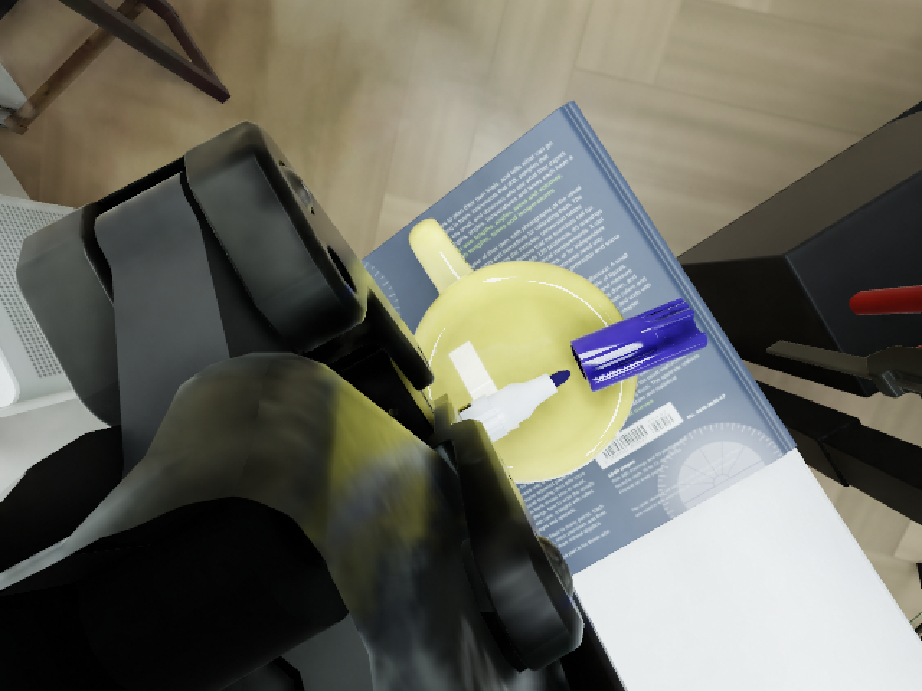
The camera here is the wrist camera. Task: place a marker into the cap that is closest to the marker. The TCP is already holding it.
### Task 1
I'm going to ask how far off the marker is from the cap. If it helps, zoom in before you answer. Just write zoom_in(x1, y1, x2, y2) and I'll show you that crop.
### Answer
zoom_in(480, 270, 630, 420)
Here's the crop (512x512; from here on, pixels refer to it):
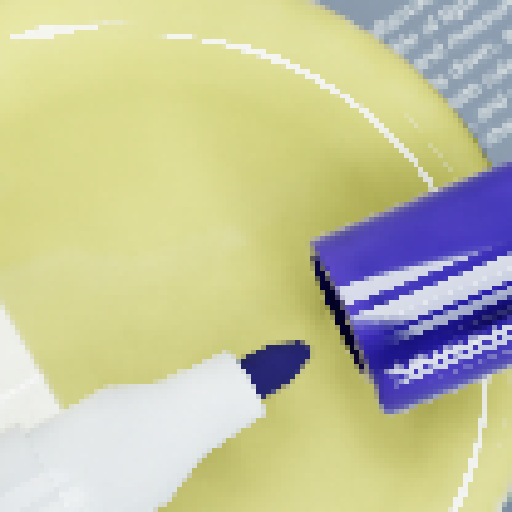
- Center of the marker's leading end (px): (310, 345)
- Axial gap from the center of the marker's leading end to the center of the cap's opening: 4.0 mm

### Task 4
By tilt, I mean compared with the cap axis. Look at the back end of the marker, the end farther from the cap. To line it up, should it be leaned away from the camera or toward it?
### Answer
Away

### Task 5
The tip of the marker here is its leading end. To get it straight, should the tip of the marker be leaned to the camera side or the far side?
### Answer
Lean it 9° to the camera side.

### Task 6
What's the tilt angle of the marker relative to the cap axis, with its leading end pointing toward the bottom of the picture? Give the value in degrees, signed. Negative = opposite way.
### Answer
-8

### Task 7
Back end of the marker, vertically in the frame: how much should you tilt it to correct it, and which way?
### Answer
8°, up

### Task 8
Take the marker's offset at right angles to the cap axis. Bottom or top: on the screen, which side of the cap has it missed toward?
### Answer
bottom
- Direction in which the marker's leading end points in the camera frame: [0.87, -0.49, 0.02]
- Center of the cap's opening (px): (337, 313)

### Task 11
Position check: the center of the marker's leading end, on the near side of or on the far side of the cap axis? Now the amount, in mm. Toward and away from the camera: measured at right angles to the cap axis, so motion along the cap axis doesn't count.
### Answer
Can't tell exactly from this view: probably between 13.0 mm to the near side and 9.0 mm to the far side. A closer look or another angle would help.
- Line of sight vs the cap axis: 85°
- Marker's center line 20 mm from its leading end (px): (132, 446)
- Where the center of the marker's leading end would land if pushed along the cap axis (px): (350, 330)
